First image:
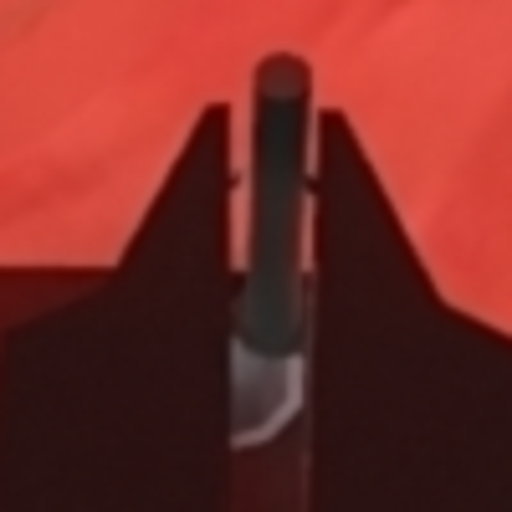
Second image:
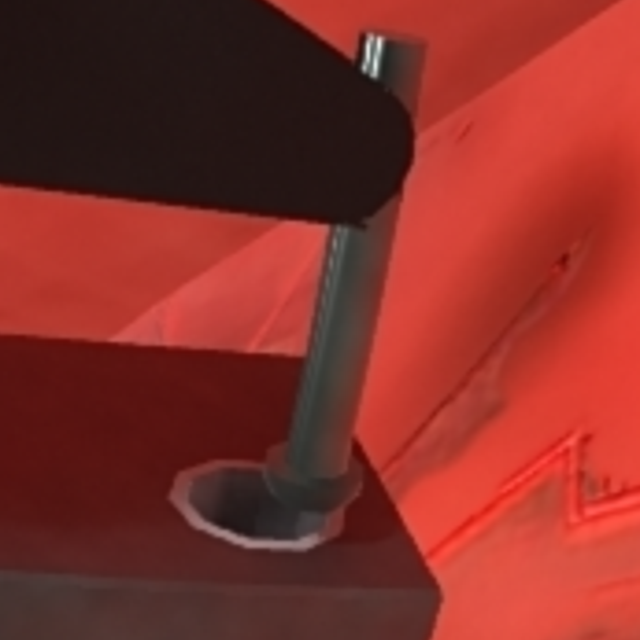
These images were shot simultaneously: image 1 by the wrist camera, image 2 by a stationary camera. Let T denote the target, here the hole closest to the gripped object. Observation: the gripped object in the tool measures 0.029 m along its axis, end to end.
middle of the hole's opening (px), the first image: (221, 379)
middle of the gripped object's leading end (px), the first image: (271, 336)
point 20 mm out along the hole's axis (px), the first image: (222, 205)
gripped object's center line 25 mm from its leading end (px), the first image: (280, 112)
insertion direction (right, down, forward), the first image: [-0.06, 0.73, 0.68]
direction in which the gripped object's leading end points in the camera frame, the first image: [-0.07, 0.73, 0.68]
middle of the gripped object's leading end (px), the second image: (307, 498)
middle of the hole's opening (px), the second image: (258, 502)
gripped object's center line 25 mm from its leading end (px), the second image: (383, 101)
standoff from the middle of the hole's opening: 2.3 mm
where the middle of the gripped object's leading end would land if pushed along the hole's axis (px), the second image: (300, 530)
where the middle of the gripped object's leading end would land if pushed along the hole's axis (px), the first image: (270, 355)
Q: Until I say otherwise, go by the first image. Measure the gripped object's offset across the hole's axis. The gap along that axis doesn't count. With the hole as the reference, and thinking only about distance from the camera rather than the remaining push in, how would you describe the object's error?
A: Further from the camera than the target
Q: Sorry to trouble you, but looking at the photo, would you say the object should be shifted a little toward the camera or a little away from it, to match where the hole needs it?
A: toward
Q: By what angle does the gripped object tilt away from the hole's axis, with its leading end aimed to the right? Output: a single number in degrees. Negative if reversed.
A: -1
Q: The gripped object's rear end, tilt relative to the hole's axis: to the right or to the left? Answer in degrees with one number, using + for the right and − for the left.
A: +1
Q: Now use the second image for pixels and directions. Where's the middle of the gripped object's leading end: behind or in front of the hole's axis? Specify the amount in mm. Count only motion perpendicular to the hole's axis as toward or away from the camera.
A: in front, 2.6 mm
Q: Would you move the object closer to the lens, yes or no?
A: No
